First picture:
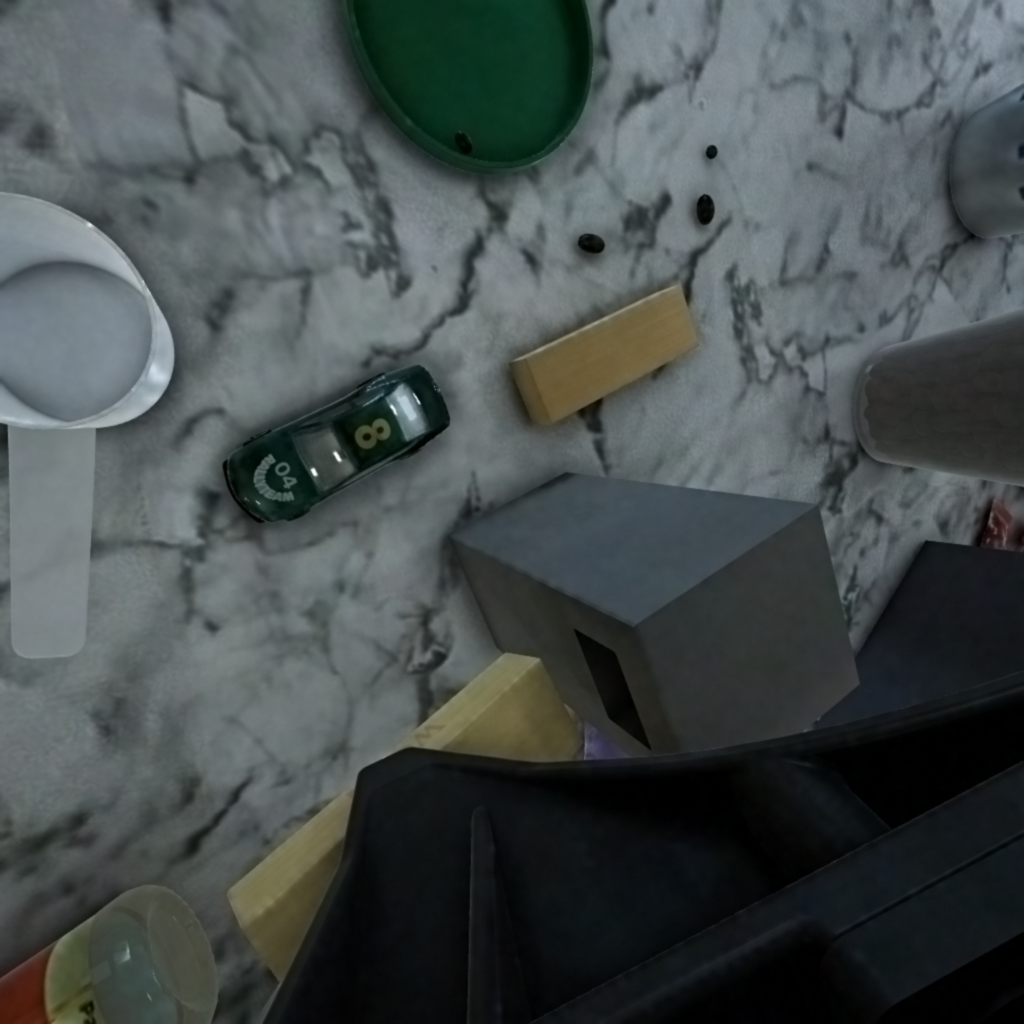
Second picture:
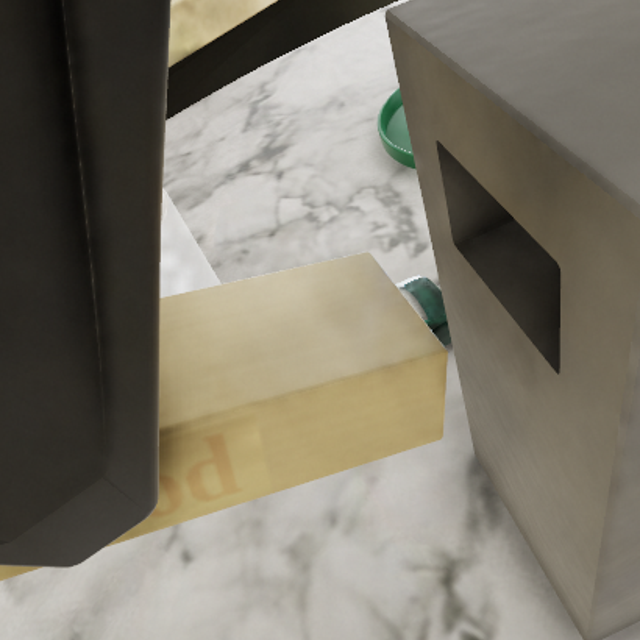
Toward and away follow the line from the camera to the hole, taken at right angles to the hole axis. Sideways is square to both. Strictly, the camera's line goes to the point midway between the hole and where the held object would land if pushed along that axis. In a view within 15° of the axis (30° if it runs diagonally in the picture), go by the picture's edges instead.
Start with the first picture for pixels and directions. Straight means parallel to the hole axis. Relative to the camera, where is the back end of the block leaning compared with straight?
Toward the camera
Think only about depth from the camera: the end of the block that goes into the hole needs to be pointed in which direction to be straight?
Toward the camera
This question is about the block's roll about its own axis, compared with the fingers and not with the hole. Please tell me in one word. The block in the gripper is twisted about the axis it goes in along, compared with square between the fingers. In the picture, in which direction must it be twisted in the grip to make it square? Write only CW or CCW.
CW
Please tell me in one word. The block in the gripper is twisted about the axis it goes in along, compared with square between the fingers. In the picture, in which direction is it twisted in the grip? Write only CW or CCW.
CCW
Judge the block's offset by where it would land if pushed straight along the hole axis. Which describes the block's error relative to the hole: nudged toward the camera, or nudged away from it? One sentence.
It's nudged away from the camera.
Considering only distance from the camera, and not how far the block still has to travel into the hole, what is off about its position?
It is too far from the camera
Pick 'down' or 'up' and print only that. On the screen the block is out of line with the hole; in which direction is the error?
up
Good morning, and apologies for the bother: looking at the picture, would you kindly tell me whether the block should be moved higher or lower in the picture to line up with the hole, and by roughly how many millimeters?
Lower, by 7.2 mm
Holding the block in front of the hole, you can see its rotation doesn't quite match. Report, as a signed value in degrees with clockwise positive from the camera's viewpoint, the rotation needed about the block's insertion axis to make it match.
+7 degrees
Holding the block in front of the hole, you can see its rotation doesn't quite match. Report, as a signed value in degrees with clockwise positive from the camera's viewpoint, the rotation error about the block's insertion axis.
-7 degrees
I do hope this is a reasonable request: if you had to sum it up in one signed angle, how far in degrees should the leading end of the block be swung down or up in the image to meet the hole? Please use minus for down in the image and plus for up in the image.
-9°
